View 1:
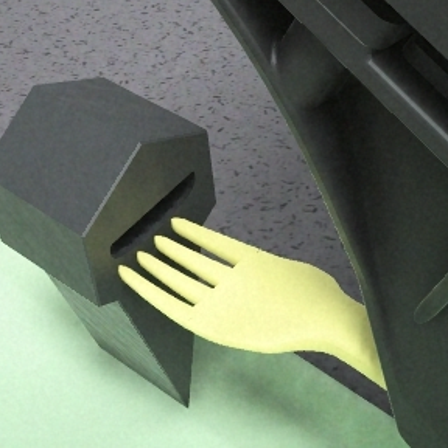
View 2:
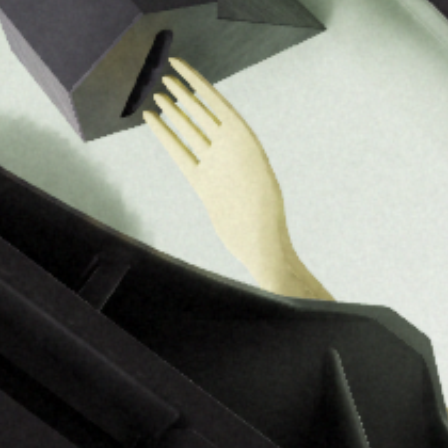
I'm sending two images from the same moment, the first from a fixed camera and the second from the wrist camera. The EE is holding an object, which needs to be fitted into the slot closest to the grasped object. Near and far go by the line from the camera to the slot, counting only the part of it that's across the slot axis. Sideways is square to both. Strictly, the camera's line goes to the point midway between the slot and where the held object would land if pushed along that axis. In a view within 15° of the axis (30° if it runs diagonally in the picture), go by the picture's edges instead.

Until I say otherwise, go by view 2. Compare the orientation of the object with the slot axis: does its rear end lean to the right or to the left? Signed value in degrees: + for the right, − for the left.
0

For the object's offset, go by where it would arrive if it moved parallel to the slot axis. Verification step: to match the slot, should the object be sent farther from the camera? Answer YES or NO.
NO

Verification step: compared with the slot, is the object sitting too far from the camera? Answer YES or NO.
YES

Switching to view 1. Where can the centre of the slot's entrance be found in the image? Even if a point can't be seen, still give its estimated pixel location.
(154, 218)

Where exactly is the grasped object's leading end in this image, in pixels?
(147, 246)

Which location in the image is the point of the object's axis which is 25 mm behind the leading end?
(231, 297)

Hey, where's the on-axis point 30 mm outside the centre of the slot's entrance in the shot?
(257, 279)

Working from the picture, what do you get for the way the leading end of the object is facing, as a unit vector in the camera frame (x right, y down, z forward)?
[-0.72, -0.40, 0.57]

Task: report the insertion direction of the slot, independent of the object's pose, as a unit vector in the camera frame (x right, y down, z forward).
[-0.72, -0.40, 0.57]

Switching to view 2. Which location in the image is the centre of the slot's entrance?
(149, 74)

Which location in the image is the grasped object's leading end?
(160, 85)

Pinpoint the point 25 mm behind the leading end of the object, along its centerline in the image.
(223, 157)

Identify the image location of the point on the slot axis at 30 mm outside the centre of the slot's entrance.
(228, 165)

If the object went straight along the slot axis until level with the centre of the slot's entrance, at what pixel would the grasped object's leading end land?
(158, 83)

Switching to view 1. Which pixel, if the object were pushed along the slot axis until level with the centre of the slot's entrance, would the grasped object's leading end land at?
(144, 245)
